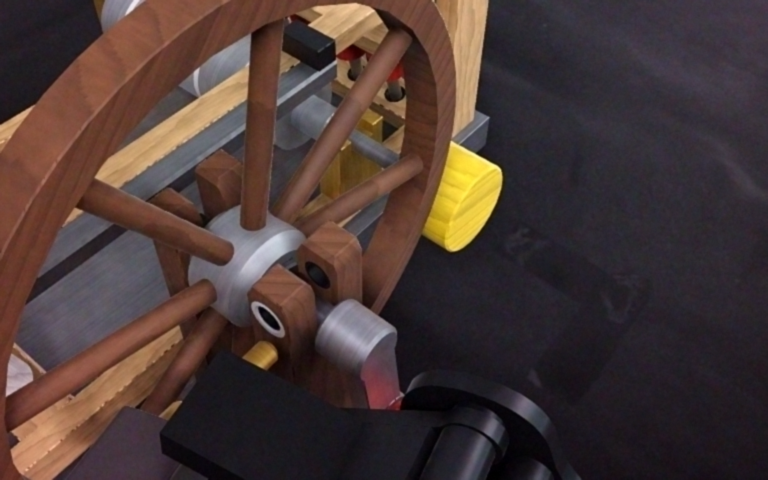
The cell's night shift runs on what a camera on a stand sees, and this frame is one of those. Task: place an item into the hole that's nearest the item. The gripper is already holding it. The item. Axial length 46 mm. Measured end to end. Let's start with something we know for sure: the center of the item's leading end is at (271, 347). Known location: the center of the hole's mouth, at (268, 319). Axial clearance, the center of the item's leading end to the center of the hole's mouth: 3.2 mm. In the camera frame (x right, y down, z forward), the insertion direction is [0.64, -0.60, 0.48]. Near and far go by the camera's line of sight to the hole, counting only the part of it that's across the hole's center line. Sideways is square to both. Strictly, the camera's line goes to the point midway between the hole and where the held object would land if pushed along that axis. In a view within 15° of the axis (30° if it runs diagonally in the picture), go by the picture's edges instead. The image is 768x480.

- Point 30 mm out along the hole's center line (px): (149, 429)
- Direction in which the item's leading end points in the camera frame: [0.62, -0.60, 0.51]
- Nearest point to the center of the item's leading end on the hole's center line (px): (256, 330)
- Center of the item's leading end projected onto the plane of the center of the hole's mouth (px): (282, 336)
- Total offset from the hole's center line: 4.5 mm
